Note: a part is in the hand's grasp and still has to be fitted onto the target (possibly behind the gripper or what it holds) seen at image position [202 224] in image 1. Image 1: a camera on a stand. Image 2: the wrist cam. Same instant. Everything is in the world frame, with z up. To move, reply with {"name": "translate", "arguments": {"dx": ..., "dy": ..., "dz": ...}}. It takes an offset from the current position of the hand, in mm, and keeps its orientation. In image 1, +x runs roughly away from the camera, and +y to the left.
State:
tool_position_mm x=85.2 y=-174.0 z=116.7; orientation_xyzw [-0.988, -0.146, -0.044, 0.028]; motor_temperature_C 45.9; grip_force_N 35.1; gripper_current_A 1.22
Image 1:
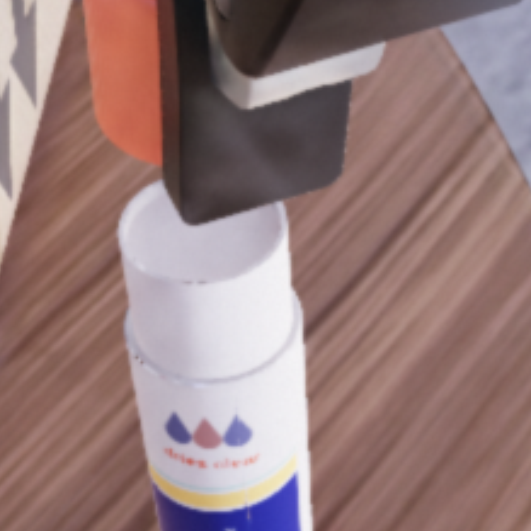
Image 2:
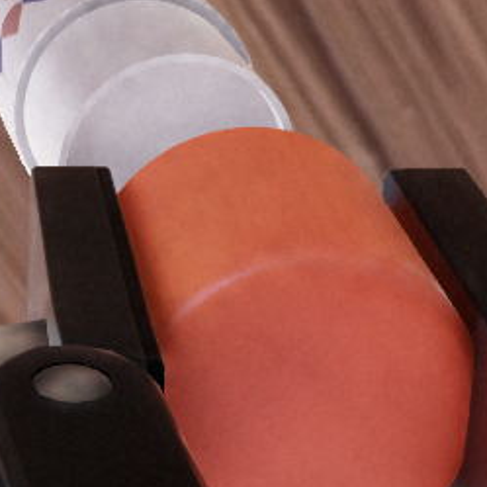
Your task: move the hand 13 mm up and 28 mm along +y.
{"name": "translate", "arguments": {"dx": 0.0, "dy": 28.0, "dz": 13.0}}
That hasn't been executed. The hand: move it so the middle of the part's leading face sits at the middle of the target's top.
{"name": "translate", "arguments": {"dx": -1.0, "dy": 1.2, "dz": -21.1}}
